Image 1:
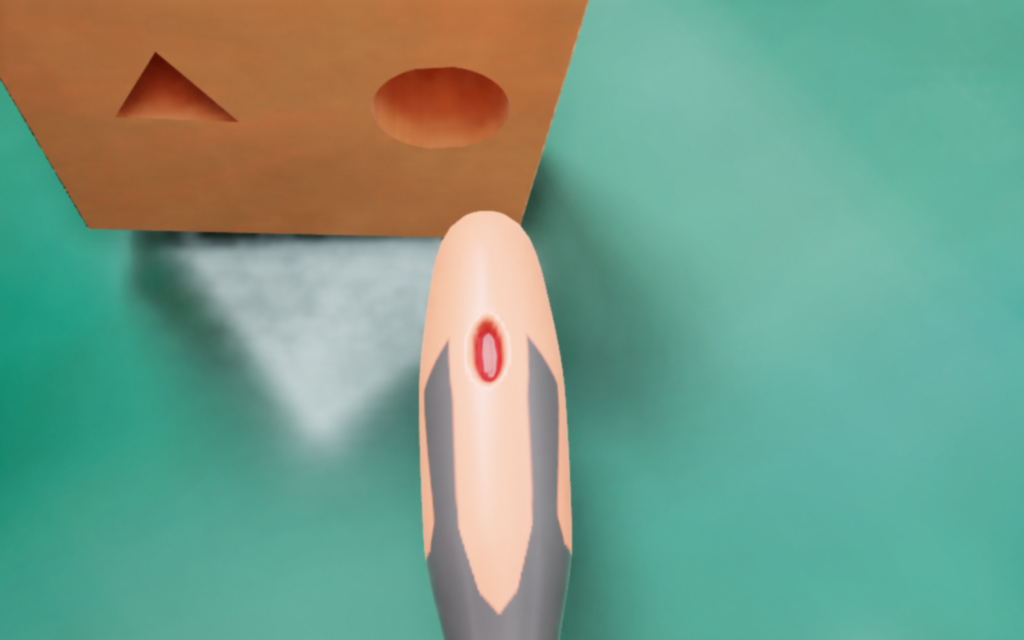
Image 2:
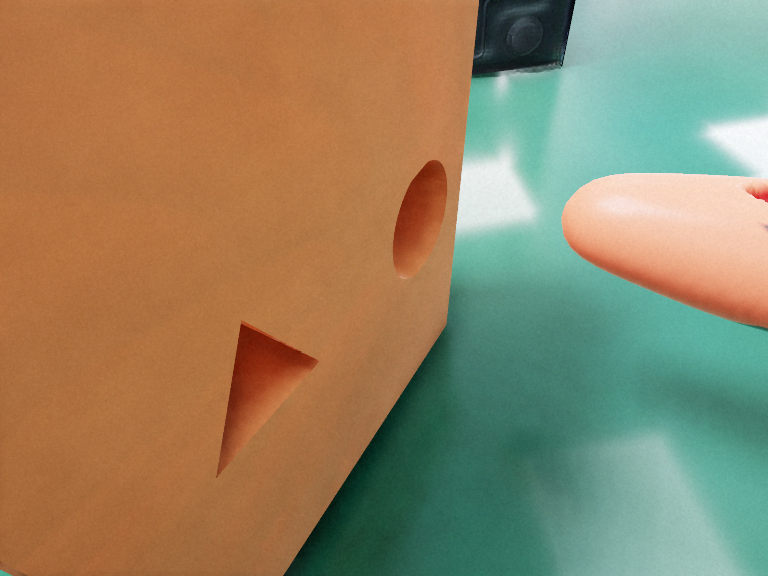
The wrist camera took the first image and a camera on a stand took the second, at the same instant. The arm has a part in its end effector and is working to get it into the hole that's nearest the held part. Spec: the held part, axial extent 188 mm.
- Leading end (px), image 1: [484, 216]
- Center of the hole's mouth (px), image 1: [441, 110]
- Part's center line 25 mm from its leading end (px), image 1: [490, 344]
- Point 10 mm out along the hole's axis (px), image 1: [441, 152]
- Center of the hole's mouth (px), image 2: [422, 221]
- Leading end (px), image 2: [563, 210]
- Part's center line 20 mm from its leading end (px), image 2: [678, 235]
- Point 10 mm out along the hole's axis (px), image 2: [463, 233]
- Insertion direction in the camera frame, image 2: [-0.86, -0.31, 0.40]
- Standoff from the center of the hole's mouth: 27.8 mm
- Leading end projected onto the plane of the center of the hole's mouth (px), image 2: [436, 182]
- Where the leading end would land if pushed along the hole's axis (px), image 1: [479, 91]
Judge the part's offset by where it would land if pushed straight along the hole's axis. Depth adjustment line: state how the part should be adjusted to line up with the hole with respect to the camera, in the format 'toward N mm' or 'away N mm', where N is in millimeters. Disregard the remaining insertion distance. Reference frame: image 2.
toward 2.5 mm
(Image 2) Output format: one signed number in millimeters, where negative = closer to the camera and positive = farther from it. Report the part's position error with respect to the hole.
2.5
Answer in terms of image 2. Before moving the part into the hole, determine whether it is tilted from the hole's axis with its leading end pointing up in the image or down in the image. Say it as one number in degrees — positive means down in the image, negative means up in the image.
0.4
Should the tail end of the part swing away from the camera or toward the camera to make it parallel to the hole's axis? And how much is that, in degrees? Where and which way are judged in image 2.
0.2° away
